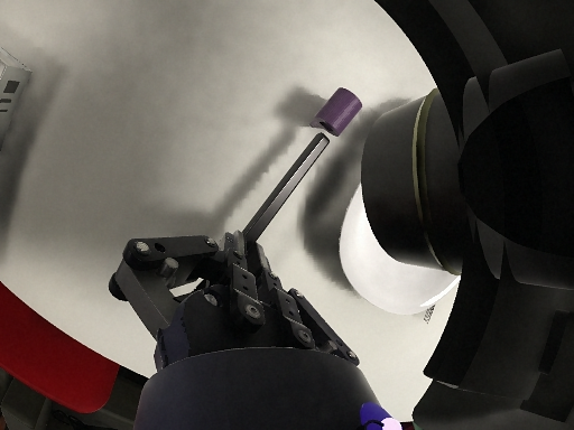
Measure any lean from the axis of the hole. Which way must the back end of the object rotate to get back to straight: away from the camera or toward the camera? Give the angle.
Away from the camera, 3°
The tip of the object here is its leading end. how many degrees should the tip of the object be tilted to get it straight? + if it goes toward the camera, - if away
+3°
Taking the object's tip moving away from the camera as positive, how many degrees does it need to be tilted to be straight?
-3°
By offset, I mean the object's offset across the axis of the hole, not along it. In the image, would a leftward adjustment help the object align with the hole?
Yes
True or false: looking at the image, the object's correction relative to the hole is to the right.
False
